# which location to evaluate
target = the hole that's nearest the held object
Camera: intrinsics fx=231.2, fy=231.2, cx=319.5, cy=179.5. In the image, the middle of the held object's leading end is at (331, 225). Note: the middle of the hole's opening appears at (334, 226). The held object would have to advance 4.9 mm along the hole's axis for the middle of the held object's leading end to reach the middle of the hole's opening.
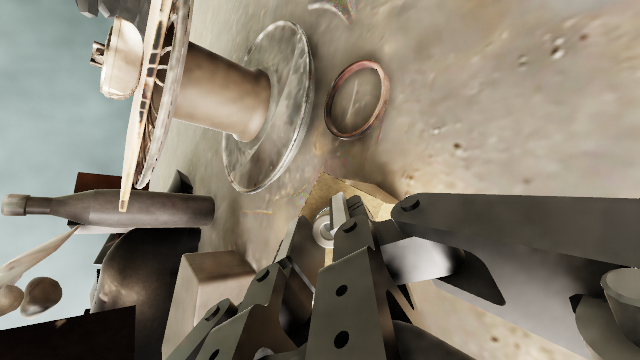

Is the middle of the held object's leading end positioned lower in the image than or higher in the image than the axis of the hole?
higher
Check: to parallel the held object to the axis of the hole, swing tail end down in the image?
no
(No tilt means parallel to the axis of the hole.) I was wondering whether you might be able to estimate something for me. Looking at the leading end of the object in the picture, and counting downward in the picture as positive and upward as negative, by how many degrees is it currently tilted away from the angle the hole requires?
-12.8°
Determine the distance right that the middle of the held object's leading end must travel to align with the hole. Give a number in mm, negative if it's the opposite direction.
1.5
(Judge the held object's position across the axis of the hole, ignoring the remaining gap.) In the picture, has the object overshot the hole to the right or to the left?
It has overshot to the left.
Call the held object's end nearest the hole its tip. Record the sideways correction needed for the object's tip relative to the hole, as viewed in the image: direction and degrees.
Left, 6.0°
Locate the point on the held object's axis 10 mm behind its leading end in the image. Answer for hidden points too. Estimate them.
(329, 231)
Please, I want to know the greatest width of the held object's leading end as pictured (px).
33 px
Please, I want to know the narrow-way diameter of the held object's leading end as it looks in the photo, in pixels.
31 px
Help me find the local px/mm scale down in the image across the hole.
1.9
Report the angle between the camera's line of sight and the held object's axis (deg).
17.4°
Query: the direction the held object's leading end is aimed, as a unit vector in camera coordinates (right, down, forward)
[0.16, -0.09, 0.98]
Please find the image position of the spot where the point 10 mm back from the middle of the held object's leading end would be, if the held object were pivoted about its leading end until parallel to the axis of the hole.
(331, 226)
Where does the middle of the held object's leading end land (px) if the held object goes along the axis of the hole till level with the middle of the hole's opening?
(331, 224)
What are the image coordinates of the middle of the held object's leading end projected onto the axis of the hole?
(334, 227)
